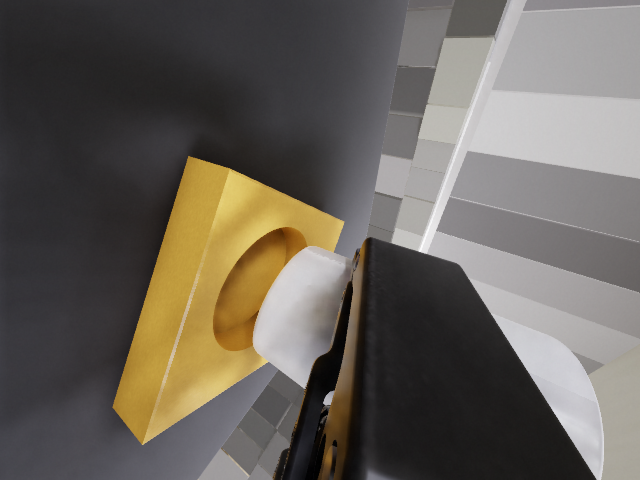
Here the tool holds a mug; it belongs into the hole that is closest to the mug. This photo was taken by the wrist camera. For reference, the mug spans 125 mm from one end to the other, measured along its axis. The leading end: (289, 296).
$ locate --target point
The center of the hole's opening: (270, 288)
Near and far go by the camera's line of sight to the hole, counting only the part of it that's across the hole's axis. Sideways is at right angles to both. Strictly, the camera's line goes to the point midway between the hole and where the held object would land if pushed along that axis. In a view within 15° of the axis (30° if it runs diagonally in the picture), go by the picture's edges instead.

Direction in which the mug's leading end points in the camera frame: [-0.88, -0.38, 0.29]
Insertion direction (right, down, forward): [-0.85, -0.33, 0.41]
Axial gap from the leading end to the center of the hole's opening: 6.2 mm
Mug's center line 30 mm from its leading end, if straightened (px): (331, 318)
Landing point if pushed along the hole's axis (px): (281, 291)
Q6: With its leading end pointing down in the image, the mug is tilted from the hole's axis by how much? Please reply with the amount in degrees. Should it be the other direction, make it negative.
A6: 0
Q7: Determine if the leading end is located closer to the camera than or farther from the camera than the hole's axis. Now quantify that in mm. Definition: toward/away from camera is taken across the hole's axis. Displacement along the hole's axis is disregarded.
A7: Farther, 14.3 mm
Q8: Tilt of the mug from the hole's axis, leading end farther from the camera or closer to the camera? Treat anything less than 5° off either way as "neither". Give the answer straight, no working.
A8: Closer
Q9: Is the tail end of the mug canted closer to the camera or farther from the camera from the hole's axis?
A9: Farther
